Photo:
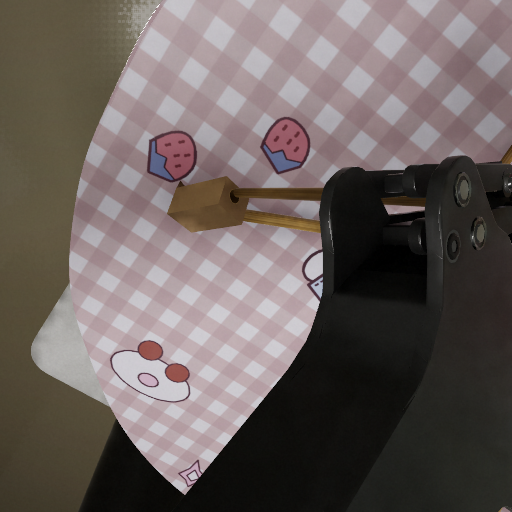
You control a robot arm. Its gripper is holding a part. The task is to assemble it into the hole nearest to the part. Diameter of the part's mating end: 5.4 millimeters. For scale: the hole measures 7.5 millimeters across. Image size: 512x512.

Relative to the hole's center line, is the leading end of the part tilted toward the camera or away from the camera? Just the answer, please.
Away
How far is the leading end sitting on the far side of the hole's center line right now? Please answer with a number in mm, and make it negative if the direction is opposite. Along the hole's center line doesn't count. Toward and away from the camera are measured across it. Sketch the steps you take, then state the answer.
Leading end at [236, 192], hole at [234, 196]
Gap along the axis ≈ 2.0 mm
Pushed straight in, it lands at [233, 193]
Its miss has a component of 0.3 px toward the camera
Scale that way ≈ 1.16 px/mm
Offset = 0.3 / 1.16 = 0.3 mm
Answer: -0.3
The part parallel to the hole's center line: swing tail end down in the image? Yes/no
No
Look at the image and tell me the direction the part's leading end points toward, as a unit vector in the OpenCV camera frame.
[-0.59, -0.11, 0.80]
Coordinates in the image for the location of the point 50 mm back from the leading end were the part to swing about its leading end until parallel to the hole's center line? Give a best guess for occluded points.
[315, 176]
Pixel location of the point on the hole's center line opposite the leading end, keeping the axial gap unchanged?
[237, 195]
